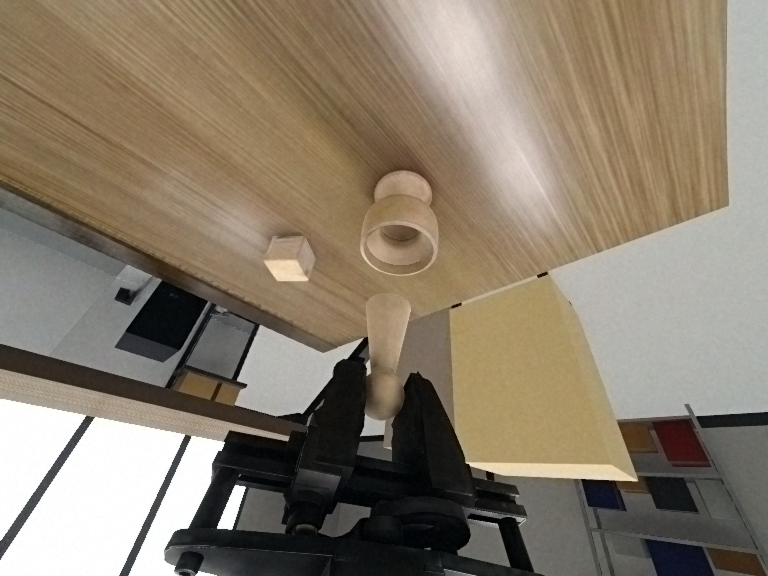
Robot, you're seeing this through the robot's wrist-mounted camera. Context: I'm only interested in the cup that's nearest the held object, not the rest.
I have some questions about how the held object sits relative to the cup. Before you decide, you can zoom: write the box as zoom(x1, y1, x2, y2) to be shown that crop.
zoom(200, 140, 530, 470)
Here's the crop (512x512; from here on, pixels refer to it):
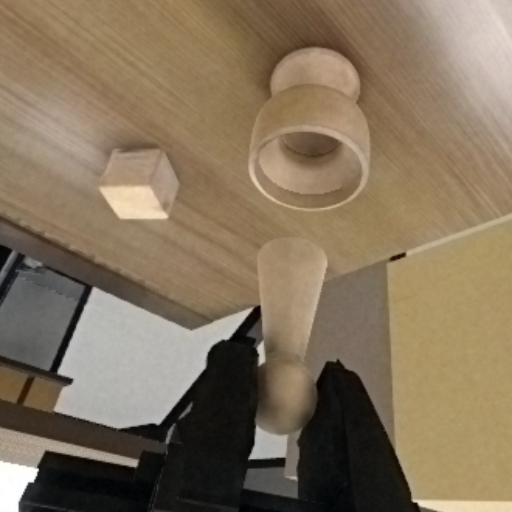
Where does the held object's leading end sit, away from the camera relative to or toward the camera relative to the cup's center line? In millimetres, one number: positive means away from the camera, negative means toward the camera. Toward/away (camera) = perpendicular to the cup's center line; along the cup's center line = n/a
7.1
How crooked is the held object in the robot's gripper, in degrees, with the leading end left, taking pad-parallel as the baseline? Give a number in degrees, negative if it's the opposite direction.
1
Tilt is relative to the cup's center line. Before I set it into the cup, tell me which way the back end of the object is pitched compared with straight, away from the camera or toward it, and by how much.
Toward the camera by 8°
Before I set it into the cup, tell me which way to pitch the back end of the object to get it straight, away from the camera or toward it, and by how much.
Away from the camera by 8°
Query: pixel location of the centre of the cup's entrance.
[307, 173]
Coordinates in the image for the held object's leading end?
[292, 260]
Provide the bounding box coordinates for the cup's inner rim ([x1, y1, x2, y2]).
[254, 131, 361, 207]
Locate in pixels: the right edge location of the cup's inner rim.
[361, 178]
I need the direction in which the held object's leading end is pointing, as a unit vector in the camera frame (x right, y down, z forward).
[0.07, -0.71, 0.70]
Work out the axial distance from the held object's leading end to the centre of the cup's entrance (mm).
36.6
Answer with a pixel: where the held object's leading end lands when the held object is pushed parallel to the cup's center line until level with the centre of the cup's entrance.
[300, 184]
